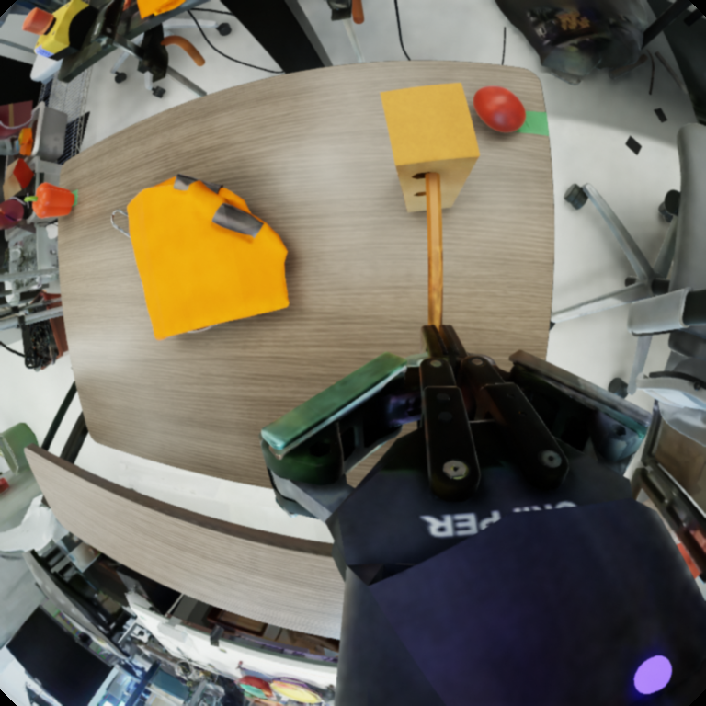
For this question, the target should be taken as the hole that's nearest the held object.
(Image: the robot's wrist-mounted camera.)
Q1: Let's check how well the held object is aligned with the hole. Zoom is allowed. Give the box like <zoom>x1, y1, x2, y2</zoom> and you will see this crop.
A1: <zoom>380, 140, 480, 240</zoom>
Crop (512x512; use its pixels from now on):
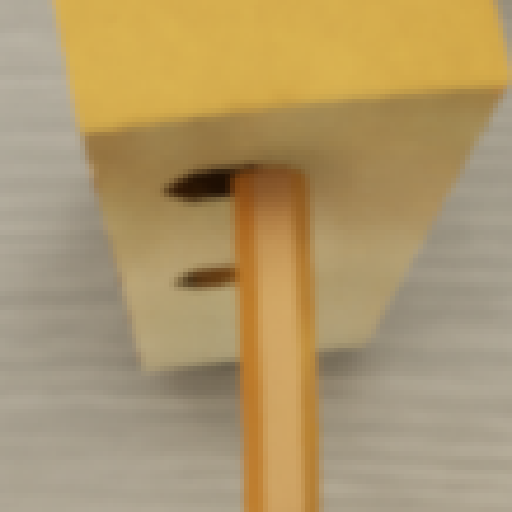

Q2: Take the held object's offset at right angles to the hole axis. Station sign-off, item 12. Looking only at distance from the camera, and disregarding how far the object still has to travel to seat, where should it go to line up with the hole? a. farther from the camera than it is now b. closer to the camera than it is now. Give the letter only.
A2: a

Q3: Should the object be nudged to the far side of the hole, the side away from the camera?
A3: Yes

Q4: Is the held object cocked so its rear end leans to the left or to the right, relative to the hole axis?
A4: left

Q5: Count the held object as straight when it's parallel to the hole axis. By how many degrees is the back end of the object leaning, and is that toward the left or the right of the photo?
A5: 7°, toward the left.

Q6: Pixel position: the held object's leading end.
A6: [269, 171]

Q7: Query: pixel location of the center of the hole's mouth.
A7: [222, 183]

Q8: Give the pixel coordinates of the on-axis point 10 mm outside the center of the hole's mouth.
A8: [239, 277]

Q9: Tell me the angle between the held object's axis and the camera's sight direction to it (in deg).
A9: 76 degrees

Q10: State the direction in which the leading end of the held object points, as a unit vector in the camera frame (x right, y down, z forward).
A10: [-0.04, -0.96, -0.28]

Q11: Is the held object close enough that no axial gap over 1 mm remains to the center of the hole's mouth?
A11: yes

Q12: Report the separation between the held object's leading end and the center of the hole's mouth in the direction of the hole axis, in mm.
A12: 0 mm

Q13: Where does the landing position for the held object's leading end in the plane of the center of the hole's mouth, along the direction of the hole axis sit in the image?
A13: [268, 166]
